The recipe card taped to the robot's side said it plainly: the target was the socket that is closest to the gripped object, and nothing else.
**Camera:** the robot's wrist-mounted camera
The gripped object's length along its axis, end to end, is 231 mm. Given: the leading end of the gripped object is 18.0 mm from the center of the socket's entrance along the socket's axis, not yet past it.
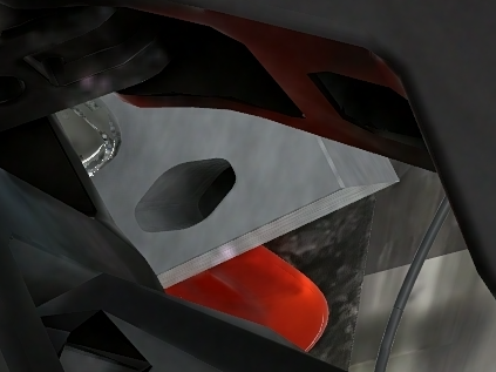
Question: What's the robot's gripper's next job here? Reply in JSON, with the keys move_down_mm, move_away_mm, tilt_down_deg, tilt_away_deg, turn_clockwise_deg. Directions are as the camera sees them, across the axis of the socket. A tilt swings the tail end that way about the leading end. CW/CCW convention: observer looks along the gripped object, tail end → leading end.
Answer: {"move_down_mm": 6.5, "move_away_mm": -10.0, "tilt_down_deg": 24, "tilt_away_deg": -3, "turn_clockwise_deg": 0}
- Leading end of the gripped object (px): (92, 167)
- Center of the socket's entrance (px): (183, 195)
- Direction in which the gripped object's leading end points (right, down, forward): [0.51, 0.47, 0.72]
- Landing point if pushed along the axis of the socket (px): (135, 165)
